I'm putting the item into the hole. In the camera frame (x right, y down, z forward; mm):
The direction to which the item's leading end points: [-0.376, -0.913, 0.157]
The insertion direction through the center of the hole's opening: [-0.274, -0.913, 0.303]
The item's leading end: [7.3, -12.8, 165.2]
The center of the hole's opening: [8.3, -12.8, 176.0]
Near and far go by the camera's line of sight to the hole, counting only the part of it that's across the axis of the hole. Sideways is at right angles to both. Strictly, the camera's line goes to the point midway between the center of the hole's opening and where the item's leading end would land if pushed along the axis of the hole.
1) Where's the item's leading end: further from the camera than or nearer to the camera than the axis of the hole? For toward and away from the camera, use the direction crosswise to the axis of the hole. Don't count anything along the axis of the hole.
nearer
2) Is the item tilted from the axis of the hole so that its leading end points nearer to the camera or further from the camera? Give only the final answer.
nearer
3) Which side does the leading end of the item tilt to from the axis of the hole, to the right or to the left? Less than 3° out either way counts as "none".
left
